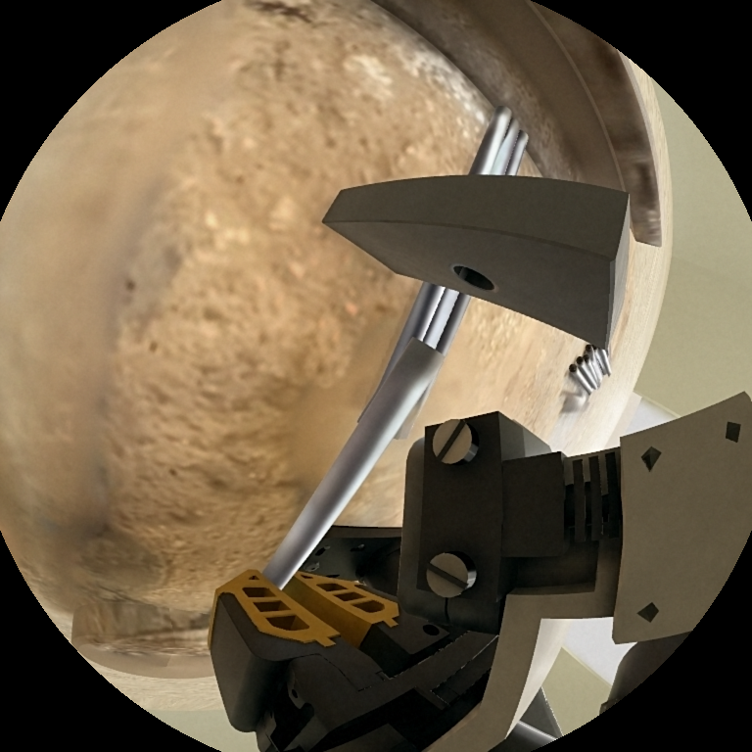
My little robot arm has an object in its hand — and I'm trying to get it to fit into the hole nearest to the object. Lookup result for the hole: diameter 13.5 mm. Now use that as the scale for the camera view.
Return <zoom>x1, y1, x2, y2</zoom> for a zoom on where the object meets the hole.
<zoom>330, 180, 630, 480</zoom>
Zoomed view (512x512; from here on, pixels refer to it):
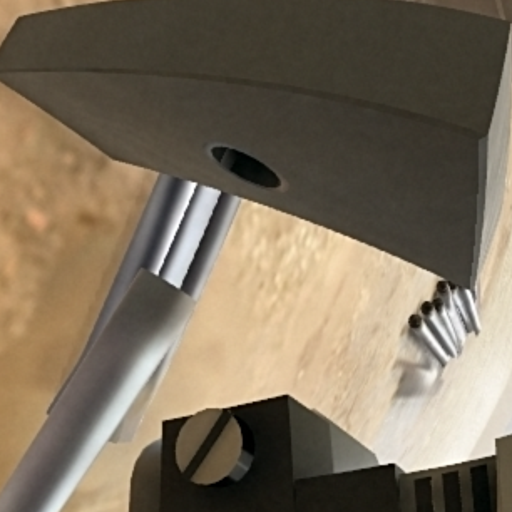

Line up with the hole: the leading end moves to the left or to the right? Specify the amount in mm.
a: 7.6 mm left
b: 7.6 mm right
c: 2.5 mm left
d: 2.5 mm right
d

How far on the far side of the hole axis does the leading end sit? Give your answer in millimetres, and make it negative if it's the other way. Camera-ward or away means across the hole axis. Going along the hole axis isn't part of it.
-0.7

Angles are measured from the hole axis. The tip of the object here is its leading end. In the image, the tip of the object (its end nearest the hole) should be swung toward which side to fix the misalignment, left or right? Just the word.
left

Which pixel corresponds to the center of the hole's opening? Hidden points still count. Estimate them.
(245, 167)

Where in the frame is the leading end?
(169, 285)

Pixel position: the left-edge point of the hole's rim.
(210, 149)

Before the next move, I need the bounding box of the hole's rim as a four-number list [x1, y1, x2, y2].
[210, 146, 280, 187]

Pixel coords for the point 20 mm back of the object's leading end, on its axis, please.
(107, 383)

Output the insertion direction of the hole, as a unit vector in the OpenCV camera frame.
[0.46, -0.87, -0.16]

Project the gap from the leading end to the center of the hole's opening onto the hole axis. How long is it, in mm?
25.0 mm

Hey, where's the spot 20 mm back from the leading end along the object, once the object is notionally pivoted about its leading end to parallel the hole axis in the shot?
(114, 386)

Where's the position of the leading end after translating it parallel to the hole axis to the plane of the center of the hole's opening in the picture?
(233, 159)

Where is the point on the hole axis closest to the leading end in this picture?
(181, 292)
